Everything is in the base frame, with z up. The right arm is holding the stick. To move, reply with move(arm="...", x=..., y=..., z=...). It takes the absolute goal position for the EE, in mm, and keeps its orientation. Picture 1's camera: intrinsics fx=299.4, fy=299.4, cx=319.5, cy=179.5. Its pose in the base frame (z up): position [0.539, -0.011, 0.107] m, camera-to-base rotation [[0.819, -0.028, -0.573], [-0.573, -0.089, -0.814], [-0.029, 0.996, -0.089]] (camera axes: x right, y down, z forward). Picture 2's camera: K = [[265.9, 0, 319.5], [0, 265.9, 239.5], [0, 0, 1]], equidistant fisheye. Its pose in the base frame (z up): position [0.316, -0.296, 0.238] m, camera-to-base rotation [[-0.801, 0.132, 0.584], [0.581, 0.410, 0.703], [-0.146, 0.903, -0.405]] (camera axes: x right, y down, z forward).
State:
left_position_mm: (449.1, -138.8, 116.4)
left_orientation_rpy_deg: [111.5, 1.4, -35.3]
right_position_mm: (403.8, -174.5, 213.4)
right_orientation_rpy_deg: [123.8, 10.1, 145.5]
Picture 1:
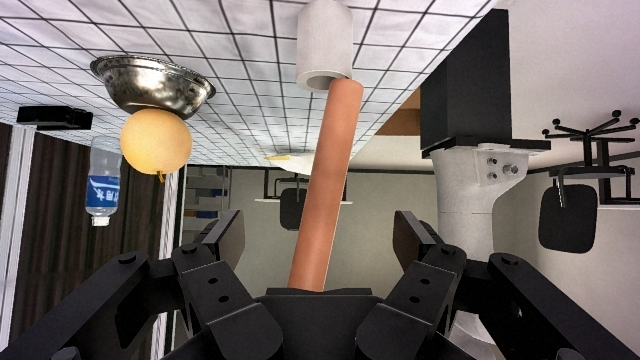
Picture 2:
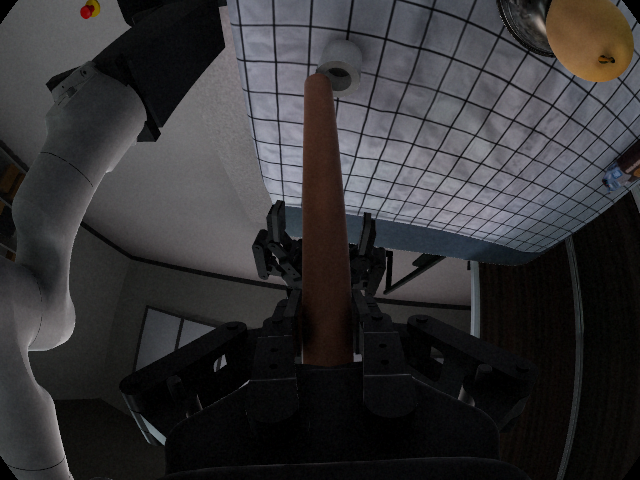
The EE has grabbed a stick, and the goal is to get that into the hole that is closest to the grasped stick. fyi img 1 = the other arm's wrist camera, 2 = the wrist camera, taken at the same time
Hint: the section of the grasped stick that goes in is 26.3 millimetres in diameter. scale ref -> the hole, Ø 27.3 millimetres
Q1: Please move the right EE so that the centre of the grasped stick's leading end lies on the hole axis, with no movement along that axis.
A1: move(arm="right", x=386.4, y=-168.1, z=213.4)

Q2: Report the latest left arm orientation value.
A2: [111.5, 1.4, -35.3]
